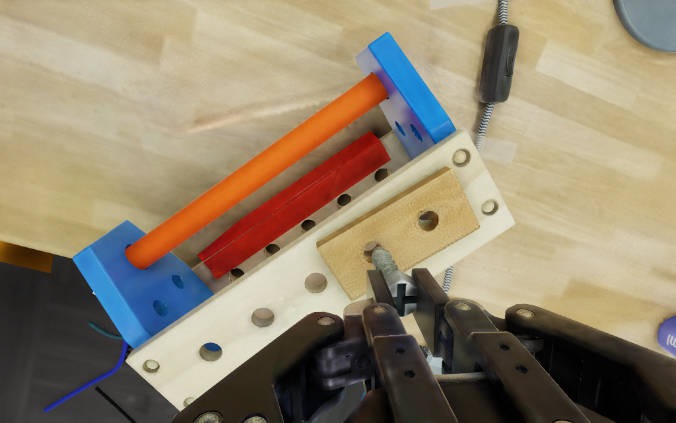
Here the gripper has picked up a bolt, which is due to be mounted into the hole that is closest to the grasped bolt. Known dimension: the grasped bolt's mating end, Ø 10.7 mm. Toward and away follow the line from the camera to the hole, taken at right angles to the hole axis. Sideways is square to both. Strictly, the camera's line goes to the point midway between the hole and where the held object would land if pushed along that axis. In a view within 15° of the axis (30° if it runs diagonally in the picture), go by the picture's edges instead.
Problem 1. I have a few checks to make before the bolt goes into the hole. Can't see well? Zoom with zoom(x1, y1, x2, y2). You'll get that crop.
zoom(320, 210, 420, 310)
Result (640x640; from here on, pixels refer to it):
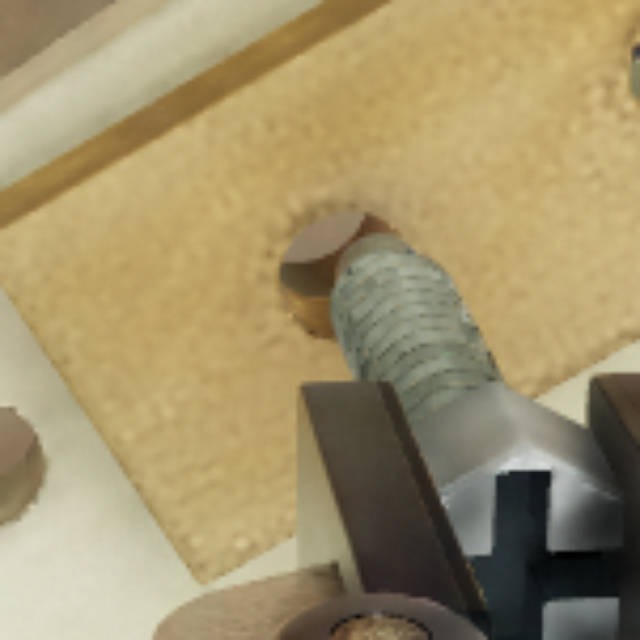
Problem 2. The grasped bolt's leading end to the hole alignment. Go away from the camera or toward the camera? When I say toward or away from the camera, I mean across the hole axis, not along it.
Away
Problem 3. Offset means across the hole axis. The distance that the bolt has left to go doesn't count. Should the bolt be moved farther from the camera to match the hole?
Yes
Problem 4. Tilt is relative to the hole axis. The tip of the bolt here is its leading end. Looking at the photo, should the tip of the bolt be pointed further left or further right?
It should be pointed further left.
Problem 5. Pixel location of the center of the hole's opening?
(346, 276)
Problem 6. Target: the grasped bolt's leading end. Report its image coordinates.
(376, 269)
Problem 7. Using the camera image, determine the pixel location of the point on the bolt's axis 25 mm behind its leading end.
(436, 399)
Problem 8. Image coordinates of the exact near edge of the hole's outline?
(316, 221)
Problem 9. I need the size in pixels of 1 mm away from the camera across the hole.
10.0
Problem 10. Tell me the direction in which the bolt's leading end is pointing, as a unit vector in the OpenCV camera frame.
[-0.08, -0.30, 0.95]
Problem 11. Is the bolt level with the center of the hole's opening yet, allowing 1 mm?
No
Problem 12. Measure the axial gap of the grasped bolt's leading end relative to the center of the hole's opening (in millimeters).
5
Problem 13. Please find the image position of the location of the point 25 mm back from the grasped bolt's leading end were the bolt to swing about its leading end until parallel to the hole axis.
(444, 393)
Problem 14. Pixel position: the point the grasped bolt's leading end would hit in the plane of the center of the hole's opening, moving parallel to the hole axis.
(363, 245)
